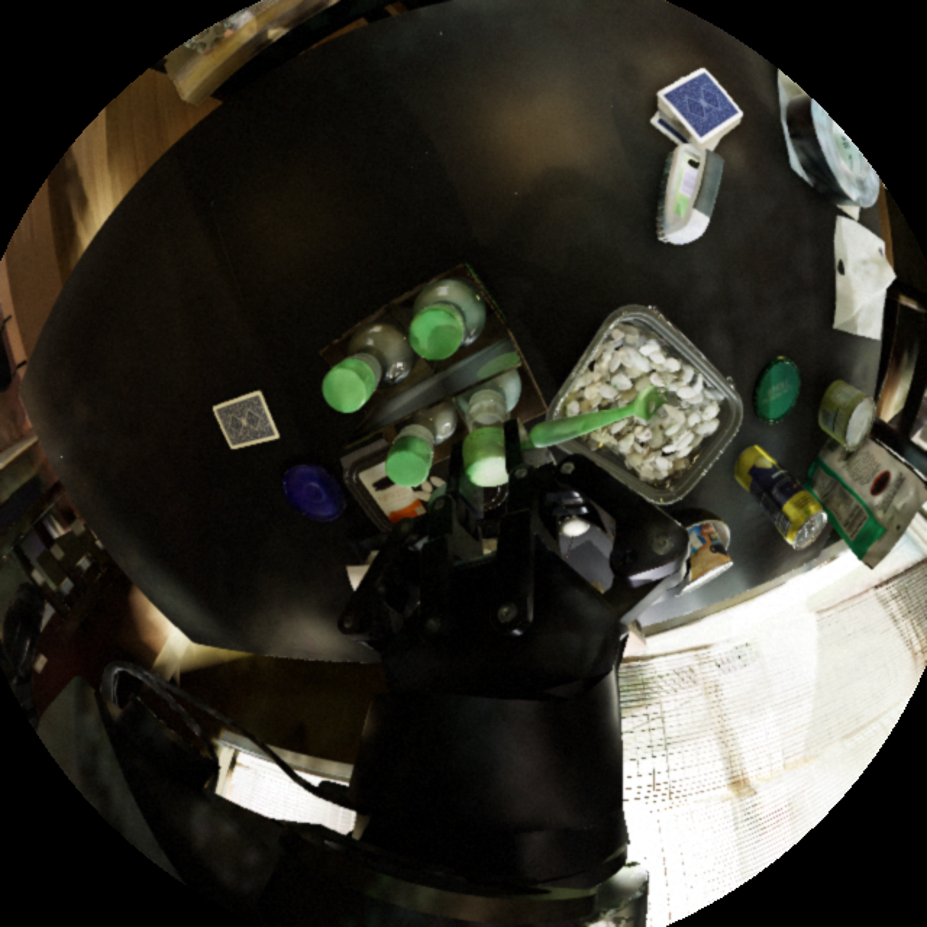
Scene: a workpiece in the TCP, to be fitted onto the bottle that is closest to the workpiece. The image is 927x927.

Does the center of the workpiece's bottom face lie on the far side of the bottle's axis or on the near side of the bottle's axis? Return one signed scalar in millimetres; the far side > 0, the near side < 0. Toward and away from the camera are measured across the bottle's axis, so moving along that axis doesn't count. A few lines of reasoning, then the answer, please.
Leading end at (487, 443), bottle at (487, 429)
Gap along the axis ≈ 10.4 mm
Pushed straight on, it lands at (487, 434)
Its miss has a component of 4.3 px to the far side
Scale that way ≈ 1.72 px/mm
Offset = 4.3 / 1.72 = 2.5 mm
Answer: +2.5

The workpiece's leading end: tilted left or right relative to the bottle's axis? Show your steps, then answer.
Leading end at (487, 443)
10 mm back along its center line: (490, 459)
If it were straight, that would be at (488, 453)
The difference has a component of 2.1 px right
At about 2.1 px/mm, that's 2.1 / 2.1 = 1.0 mm
Its back end leans asin(1.0 / 10) = 6° that way, so its leading end points left
Answer: left

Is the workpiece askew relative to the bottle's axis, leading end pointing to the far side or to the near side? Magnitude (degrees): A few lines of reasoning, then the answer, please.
If it were straight, the workpiece would be seen about 28° from end-on
It's seen about 50° from end-on
Its back end leans 50 - 28 = 22° to the far side, so its leading end points to the near side
Answer: 22 deg to the near side
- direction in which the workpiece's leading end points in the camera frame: [-0.07, -0.80, 0.60]
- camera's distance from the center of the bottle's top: 18.1 cm
